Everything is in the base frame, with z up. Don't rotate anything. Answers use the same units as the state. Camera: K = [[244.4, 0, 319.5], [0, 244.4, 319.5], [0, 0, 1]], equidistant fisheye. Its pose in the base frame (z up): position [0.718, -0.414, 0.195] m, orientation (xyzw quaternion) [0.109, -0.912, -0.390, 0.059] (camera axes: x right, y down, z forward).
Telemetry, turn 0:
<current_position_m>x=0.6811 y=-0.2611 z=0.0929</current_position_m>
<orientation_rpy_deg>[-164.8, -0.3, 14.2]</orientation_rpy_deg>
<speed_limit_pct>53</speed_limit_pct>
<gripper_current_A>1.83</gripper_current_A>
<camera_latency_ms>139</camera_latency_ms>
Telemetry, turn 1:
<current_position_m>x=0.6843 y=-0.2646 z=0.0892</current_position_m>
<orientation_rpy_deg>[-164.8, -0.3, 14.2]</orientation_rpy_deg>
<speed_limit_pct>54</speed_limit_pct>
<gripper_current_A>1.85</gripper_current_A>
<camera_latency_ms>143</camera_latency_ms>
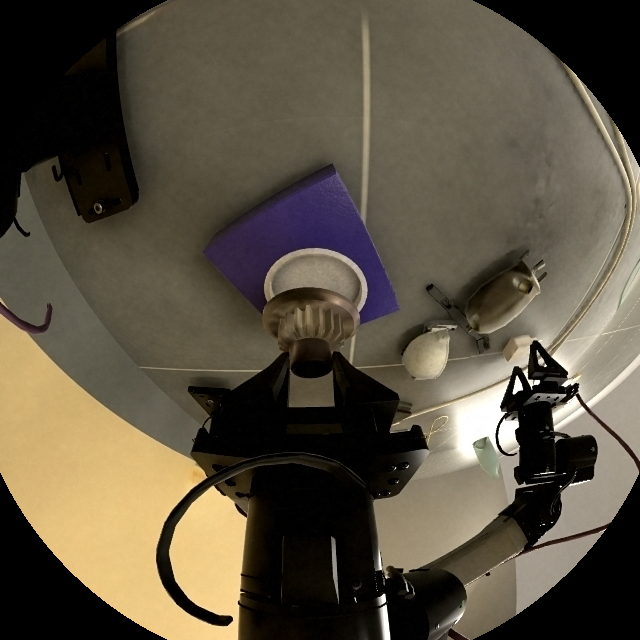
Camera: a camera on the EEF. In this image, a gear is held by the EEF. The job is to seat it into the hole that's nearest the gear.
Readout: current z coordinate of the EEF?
0.0892

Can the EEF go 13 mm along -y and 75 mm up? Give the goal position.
x=0.6843 y=-0.2776 z=0.1642

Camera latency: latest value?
143 ms
